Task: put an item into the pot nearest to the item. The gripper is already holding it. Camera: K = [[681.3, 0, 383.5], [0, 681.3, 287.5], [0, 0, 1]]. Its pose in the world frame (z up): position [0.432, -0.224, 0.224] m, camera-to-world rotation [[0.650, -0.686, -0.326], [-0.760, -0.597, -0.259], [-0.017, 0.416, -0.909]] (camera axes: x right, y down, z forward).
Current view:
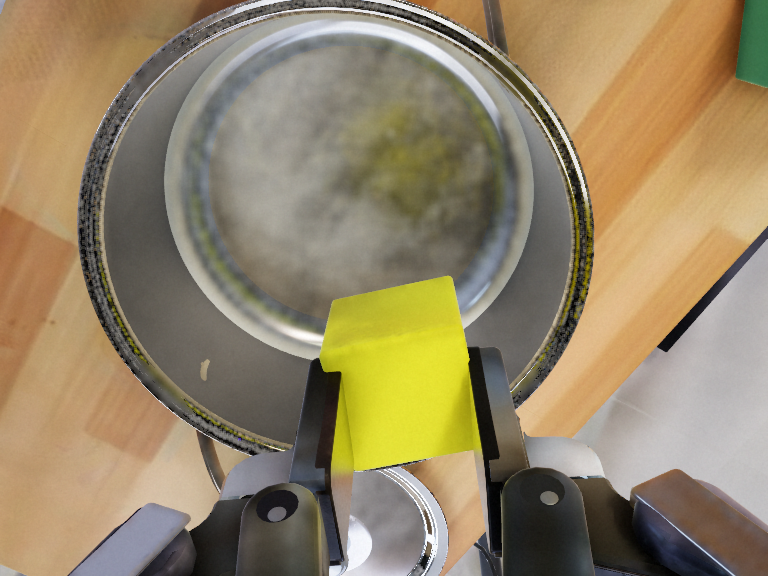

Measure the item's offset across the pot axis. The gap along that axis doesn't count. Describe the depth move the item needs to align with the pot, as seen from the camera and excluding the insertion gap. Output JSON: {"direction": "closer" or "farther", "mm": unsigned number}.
{"direction": "closer", "mm": 12.6}

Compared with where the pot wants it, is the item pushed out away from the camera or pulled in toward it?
Pushed out

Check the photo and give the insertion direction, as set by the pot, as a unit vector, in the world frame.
[0.00, 0.00, -1.00]

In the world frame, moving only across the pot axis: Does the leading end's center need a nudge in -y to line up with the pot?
no

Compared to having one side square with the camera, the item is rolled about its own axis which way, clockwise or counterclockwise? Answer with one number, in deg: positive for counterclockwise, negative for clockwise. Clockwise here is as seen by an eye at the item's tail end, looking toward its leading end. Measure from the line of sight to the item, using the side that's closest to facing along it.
11.9

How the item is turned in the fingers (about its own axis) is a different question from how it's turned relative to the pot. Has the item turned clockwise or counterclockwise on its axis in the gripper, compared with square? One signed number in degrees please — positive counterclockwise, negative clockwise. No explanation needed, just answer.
7.7

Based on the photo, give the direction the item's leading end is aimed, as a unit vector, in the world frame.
[-0.04, -0.04, -1.00]

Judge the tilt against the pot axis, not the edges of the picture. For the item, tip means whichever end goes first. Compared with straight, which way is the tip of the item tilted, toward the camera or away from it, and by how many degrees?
Away from the camera, 3.0°

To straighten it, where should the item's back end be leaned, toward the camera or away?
It should be leaned away from the camera.
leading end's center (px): (404, 340)
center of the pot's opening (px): (336, 265)
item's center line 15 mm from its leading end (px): (404, 370)
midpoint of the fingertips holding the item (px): (408, 392)
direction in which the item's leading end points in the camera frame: [0.02, -0.37, 0.93]
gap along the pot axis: 13.7 mm
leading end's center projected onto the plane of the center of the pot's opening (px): (403, 315)
